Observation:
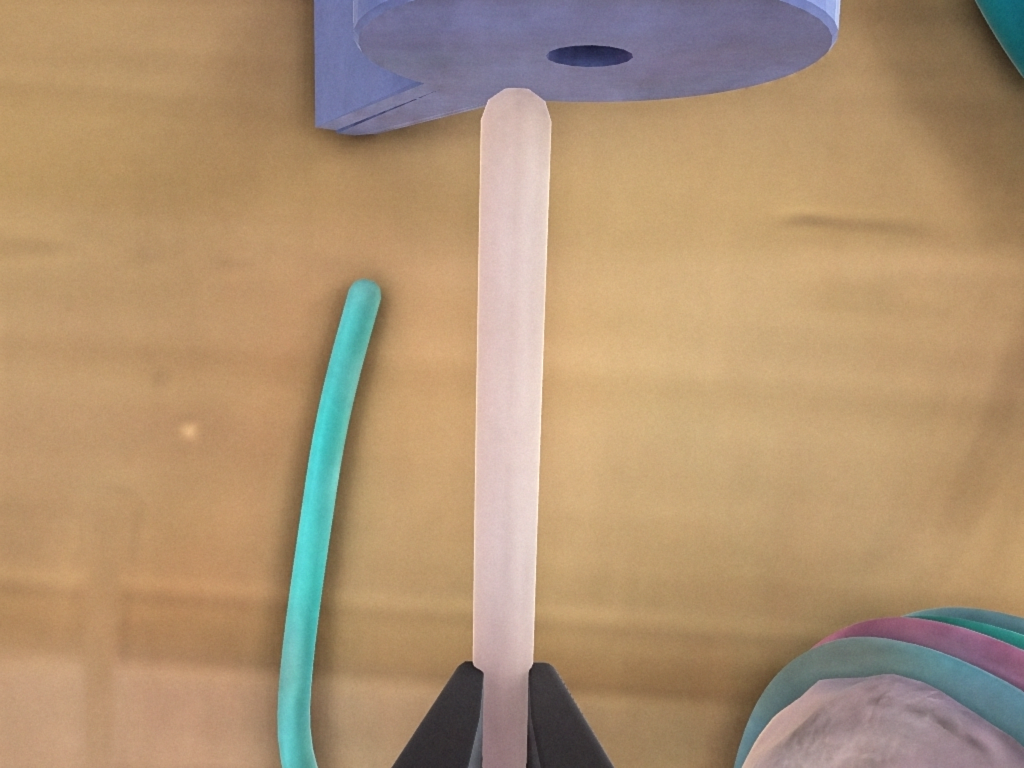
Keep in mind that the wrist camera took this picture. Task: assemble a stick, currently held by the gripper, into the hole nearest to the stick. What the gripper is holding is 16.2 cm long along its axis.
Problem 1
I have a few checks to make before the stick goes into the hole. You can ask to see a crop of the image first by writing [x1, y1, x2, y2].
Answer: [310, 0, 700, 390]
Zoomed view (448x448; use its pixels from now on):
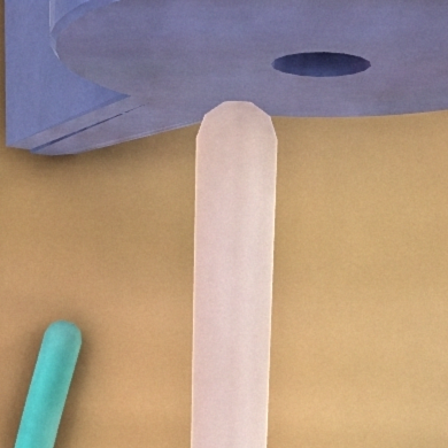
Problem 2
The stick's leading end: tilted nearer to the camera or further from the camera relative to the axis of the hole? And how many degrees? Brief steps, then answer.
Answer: If it were straight, the stick would be seen about 78° from end-on
It's seen about 84° from end-on
Its rear end leans 84 - 78 = 6° further from the camera, so its leading end points nearer to the camera
Final answer: 6 degrees nearer
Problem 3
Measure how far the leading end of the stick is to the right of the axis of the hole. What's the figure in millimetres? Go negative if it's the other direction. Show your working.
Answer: Leading end at (237, 102), hole at (321, 65)
Gap along the axis ≈ 4.7 mm
Pushed straight in, it lands at (238, 50)
Its miss has a component of 82.7 px to the left
Scale that way ≈ 10.43 px/mm
Offset = 82.7 / 10.43 = 7.9 mm
Final answer: -7.9
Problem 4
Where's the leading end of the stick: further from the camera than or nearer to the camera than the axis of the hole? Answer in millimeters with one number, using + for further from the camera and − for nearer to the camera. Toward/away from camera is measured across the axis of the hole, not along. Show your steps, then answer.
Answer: Leading end at (237, 102), hole at (321, 65)
Gap along the axis ≈ 4.7 mm
Pushed straight in, it lands at (238, 50)
Its miss has a component of 13.8 px nearer to the camera
Scale that way ≈ 2.72 px/mm
Offset = 13.8 / 2.72 = 5.1 mm
Final answer: -5.1
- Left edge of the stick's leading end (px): (203, 101)
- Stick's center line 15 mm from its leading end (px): (234, 264)
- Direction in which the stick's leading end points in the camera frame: [0.02, -0.97, -0.23]
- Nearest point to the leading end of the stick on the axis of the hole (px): (319, 114)
